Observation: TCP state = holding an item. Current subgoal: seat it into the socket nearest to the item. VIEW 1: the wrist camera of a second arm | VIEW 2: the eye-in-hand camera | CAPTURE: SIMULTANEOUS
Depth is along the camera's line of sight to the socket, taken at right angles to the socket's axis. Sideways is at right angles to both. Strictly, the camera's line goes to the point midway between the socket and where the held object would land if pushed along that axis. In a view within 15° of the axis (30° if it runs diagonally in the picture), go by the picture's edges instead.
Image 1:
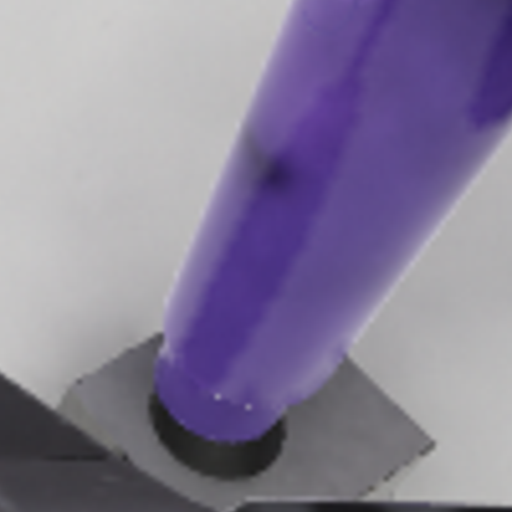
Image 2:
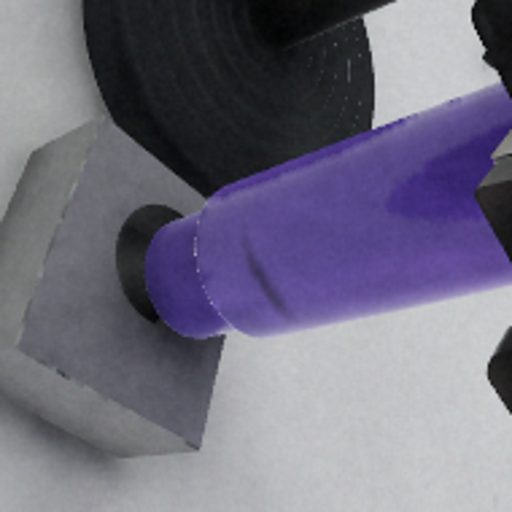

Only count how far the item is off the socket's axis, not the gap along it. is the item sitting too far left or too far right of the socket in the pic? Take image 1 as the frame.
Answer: too far left
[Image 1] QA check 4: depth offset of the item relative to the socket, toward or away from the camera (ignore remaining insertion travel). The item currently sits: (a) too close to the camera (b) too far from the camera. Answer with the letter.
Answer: b
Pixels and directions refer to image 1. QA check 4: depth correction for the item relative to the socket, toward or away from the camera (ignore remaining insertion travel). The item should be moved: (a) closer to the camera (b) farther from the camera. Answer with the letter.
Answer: a
